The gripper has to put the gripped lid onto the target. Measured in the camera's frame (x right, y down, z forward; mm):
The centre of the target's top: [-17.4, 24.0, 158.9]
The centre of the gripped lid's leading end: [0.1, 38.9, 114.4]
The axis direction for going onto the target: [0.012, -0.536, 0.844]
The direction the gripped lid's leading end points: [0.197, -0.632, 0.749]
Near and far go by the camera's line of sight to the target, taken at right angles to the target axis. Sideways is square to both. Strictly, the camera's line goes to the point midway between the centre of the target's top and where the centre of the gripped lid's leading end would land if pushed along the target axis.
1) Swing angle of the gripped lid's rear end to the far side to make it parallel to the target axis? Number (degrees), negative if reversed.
-9
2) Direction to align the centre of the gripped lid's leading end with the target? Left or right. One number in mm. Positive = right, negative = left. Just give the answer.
-16.8
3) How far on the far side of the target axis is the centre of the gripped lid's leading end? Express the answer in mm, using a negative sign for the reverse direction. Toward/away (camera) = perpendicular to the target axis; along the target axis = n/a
-13.0
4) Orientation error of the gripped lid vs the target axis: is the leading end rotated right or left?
Right
